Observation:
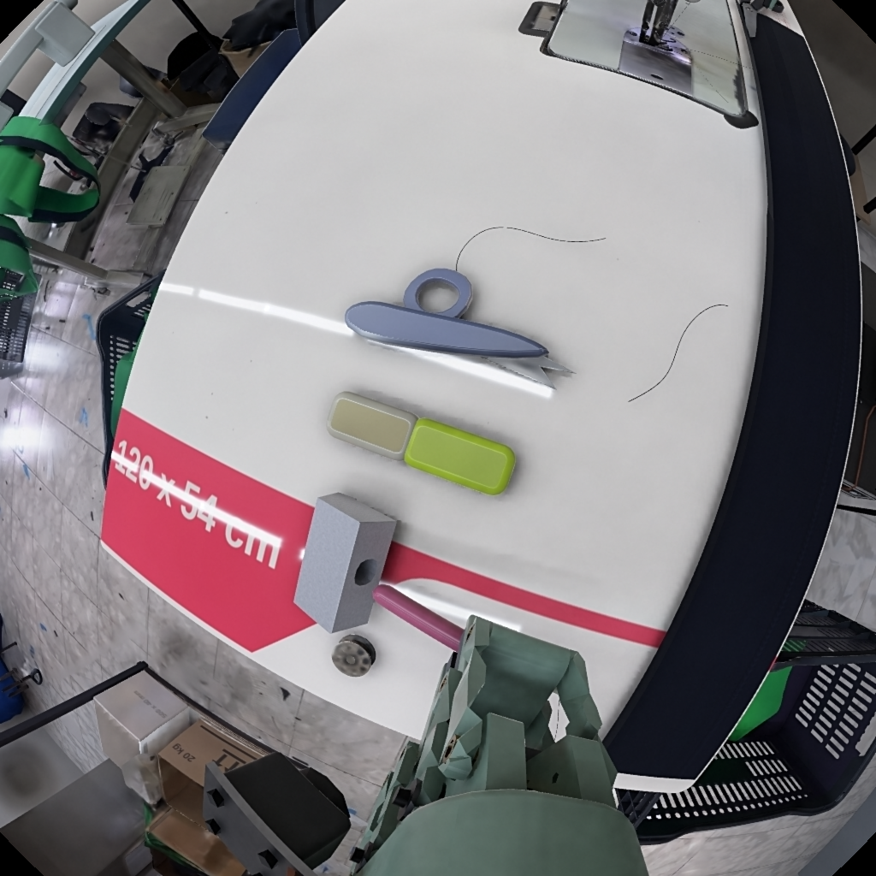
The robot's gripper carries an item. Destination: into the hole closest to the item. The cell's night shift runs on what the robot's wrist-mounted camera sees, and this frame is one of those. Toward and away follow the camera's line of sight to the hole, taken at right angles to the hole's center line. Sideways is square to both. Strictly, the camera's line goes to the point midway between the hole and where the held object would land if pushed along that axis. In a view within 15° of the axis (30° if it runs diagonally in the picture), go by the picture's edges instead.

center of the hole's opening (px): [366, 572]
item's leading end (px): [375, 588]
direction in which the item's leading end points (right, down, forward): [-0.82, -0.33, 0.46]

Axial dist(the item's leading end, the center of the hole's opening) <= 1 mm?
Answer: no
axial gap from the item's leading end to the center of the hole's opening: 13 mm
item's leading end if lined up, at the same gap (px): [384, 584]

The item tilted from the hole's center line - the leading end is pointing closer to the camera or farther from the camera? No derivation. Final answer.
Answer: closer

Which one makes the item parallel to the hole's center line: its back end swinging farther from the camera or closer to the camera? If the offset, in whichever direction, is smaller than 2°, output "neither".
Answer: closer

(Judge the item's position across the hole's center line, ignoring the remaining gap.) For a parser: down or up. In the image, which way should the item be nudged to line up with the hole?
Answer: up

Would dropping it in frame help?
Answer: No

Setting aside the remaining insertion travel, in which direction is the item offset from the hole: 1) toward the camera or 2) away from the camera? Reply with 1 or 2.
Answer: 1
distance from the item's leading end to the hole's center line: 6 mm
